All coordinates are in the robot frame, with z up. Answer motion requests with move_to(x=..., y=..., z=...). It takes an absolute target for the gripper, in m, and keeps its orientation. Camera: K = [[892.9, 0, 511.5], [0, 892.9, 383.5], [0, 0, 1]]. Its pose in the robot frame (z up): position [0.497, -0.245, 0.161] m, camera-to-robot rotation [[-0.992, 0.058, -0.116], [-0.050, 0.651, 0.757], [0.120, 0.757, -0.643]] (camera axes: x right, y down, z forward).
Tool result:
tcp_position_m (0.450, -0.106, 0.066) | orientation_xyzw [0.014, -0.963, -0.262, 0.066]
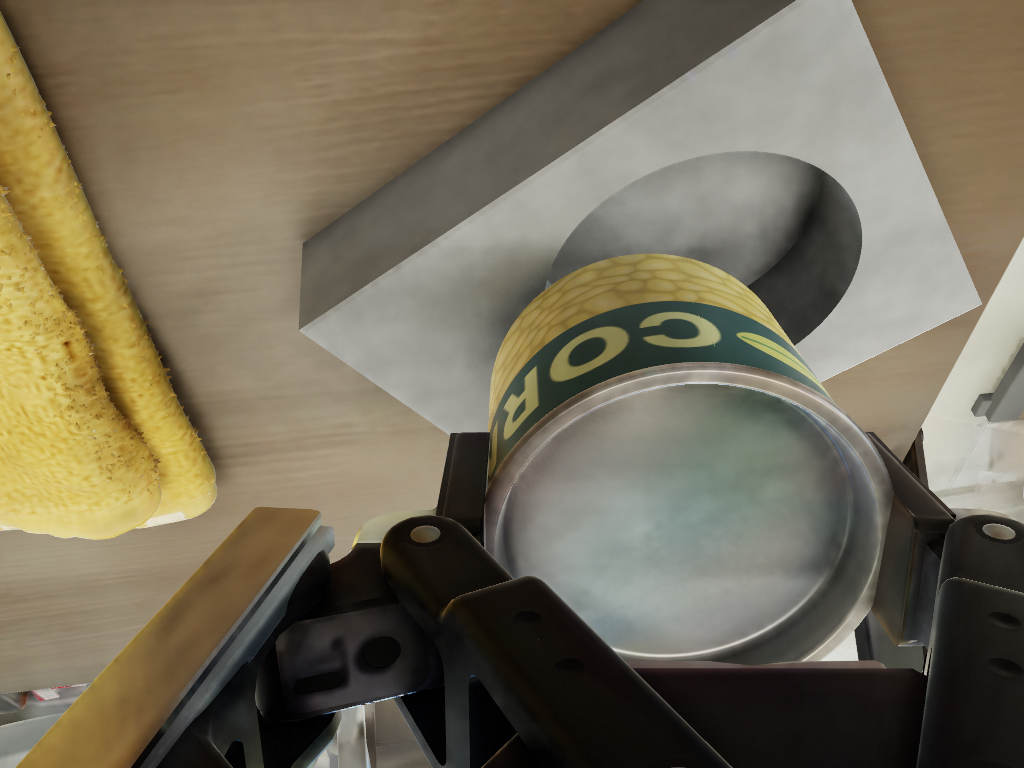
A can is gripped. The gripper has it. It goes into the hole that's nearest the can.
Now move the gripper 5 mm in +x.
move_to(x=0.455, y=-0.106, z=0.066)
